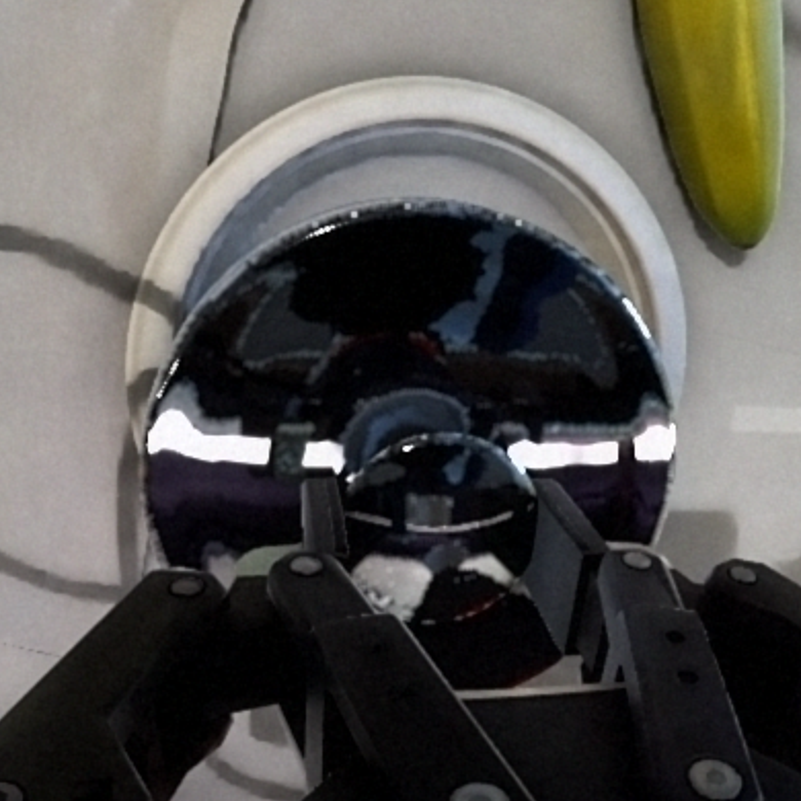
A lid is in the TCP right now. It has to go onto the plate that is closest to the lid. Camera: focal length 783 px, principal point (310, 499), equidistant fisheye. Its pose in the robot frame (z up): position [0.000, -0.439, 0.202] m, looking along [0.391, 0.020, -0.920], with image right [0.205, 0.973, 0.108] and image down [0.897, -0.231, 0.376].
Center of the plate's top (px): (434, 379)
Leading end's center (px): (410, 462)
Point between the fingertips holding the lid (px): (429, 518)
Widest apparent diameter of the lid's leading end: 504 px
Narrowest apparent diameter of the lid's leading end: 472 px
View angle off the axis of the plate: 20.3 deg
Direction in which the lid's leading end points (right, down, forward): [-0.02, -0.39, 0.92]
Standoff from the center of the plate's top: 6 mm
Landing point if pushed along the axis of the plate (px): (404, 454)
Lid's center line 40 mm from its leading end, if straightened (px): (454, 527)
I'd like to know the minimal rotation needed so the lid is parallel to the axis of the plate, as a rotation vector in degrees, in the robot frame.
[-5, 0, 0]
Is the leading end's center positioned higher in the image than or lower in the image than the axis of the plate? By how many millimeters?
Lower, 20 mm
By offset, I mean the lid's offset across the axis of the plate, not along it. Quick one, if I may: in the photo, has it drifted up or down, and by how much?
Down, 20 mm
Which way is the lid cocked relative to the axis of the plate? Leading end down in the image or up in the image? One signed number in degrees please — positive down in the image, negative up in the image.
-0.5
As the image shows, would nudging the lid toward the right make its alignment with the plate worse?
No
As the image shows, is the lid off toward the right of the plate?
No
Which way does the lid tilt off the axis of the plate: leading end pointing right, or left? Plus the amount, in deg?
Right, 4.9 deg
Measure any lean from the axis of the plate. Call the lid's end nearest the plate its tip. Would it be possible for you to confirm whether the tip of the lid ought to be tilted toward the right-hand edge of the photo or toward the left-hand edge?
It ought to be tilted toward the left-hand edge.
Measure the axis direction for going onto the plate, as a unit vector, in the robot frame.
[0.00, 0.00, -1.00]
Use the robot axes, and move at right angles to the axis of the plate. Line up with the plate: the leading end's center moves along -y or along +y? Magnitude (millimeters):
+y, 11 mm
